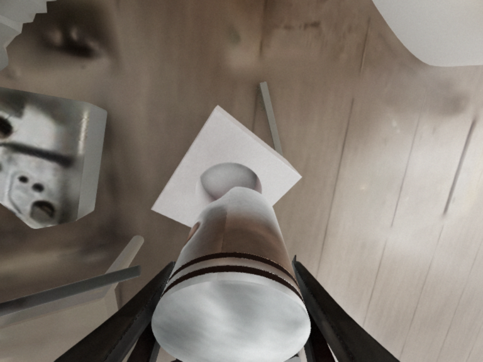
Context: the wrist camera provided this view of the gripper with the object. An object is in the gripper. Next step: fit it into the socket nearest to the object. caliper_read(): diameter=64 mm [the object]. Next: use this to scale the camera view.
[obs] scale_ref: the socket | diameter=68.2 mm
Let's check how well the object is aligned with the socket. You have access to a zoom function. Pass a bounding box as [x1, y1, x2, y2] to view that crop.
[60, 72, 350, 362]
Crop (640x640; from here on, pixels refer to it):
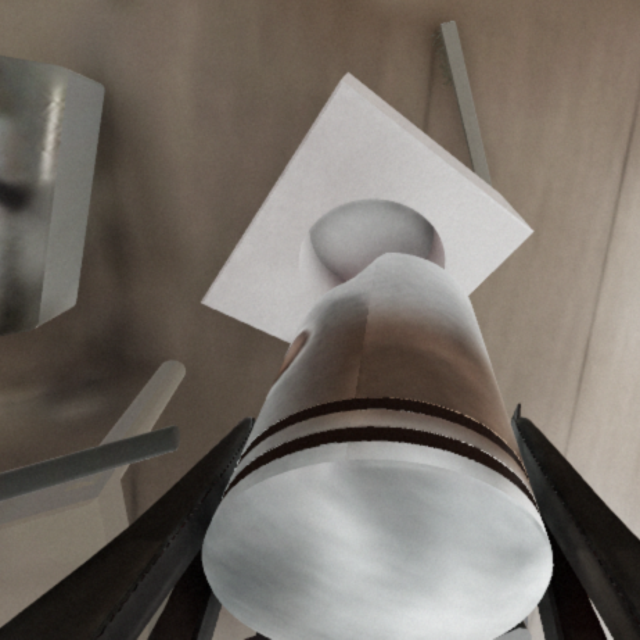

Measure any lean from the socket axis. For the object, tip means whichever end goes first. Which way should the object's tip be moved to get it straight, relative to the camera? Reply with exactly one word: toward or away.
toward

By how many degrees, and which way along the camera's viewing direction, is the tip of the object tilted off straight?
6.1° away from the camera
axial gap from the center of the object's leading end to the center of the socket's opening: 37.3 mm
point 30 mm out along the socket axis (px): (373, 308)
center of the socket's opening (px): (373, 267)
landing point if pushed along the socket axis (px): (386, 273)
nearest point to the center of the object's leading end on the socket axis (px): (374, 321)

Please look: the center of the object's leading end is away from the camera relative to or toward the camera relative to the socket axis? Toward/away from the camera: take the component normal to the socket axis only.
away

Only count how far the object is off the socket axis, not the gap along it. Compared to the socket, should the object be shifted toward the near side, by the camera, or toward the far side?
Toward the near side, 4.2 mm.
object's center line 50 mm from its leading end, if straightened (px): (400, 465)

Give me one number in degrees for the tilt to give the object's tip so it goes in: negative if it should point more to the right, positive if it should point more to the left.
+4.6°

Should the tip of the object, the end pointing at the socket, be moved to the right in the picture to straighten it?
No
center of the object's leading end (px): (390, 328)
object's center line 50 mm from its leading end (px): (384, 452)
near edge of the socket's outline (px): (369, 199)
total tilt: 7.6°
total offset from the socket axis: 7.4 mm
